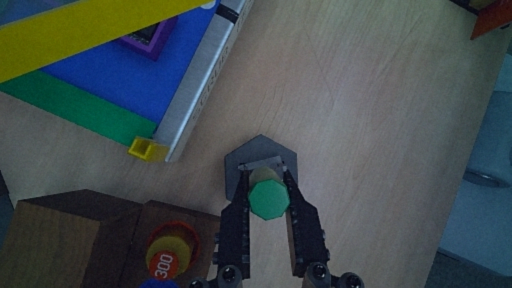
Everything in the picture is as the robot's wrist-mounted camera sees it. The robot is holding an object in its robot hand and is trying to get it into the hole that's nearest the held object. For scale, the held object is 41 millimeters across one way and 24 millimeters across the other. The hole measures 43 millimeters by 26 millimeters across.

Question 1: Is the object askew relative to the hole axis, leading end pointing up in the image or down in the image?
Up
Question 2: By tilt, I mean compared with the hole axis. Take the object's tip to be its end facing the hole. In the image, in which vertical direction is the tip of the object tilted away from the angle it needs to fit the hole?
Up
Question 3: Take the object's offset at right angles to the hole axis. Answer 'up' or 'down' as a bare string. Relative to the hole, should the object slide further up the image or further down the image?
down
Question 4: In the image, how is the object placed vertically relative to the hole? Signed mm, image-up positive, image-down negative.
+3.2 mm
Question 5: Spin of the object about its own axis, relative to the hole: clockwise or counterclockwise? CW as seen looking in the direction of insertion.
Counterclockwise
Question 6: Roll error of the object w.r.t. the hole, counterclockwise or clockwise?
Counterclockwise
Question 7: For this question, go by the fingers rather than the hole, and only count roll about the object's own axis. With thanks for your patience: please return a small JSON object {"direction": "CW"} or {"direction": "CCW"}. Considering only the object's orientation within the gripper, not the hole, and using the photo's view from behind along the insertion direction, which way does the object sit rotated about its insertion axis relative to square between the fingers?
{"direction": "CCW"}
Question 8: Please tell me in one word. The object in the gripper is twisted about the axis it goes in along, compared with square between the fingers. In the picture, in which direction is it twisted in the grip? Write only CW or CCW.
CCW
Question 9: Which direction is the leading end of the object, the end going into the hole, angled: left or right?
right
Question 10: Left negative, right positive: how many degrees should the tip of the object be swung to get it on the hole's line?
-7°
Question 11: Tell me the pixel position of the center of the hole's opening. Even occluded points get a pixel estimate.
(262, 175)
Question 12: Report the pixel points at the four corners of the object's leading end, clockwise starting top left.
(237, 165), (279, 154), (286, 179), (243, 190)
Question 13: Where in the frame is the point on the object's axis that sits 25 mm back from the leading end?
(262, 176)
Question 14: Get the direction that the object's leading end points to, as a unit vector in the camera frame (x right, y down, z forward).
[-0.02, -0.01, 1.00]
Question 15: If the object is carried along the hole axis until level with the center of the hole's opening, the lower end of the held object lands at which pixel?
(260, 172)
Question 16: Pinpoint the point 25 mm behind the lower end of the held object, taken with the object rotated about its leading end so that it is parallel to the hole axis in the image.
(266, 174)
